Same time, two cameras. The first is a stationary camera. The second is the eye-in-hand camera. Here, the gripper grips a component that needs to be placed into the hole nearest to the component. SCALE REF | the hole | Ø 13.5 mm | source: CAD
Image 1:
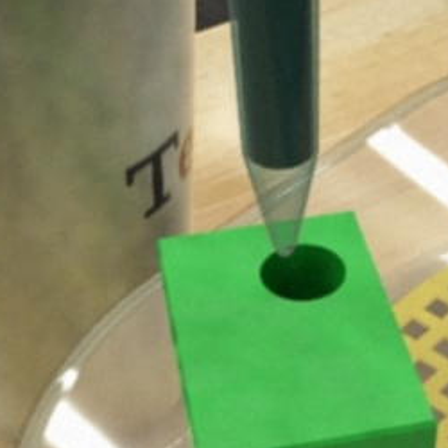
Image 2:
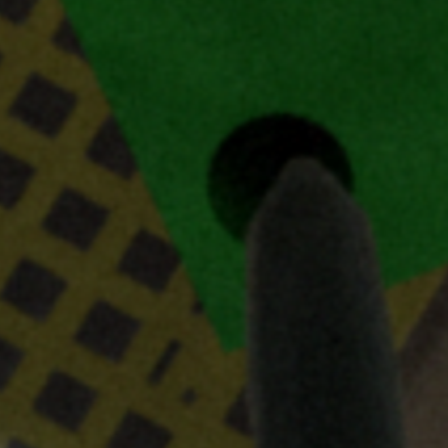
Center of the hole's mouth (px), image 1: [303, 271]
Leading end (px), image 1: [284, 252]
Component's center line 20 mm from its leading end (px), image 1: [280, 137]
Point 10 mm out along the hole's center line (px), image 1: [301, 220]
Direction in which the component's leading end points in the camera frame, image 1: [0.00, 0.67, 0.74]
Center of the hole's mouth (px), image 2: [280, 183]
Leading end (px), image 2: [303, 171]
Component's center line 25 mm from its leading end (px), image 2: [312, 275]
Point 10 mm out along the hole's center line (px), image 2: [282, 221]
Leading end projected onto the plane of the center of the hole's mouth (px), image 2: [301, 148]
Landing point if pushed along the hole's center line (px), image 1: [286, 284]

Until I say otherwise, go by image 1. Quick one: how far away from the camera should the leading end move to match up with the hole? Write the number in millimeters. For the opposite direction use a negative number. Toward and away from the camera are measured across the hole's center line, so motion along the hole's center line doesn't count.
2.9

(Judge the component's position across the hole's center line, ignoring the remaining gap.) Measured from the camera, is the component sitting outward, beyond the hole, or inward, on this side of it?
Inward

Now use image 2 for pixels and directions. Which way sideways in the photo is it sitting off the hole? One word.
right
